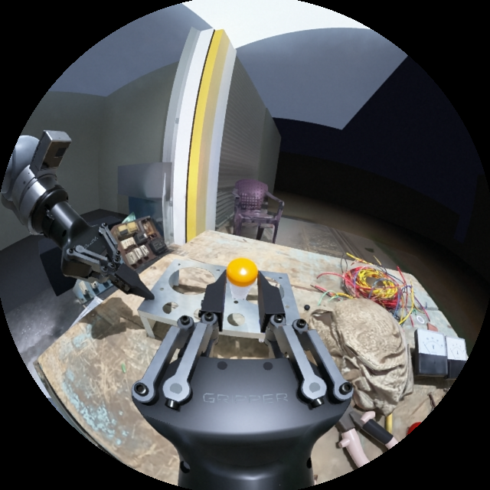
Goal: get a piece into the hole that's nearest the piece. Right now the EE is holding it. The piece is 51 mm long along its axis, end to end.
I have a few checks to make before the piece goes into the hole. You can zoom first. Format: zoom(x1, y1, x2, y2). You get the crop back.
zoom(180, 230, 280, 330)
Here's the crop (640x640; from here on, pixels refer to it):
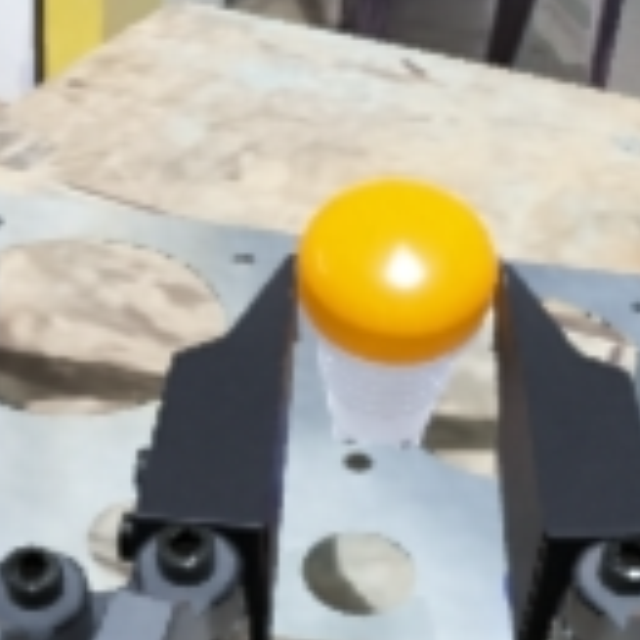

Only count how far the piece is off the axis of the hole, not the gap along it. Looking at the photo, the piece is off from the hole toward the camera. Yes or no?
No

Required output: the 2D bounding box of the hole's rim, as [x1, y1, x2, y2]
[301, 530, 416, 616]

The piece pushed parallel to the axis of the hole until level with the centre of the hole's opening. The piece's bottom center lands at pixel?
(359, 556)

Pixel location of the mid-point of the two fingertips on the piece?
(395, 263)

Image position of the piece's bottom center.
(377, 420)

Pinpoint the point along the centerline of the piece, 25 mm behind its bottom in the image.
(387, 342)

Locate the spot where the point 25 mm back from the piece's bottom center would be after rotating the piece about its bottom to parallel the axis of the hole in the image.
(394, 301)

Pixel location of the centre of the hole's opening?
(358, 572)

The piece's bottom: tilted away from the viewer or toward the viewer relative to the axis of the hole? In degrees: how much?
20° away

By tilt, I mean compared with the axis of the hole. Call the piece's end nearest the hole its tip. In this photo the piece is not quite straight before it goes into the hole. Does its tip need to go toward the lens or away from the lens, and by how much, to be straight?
Toward the lens, 20°

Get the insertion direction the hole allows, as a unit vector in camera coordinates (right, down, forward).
[-0.12, 0.90, 0.41]
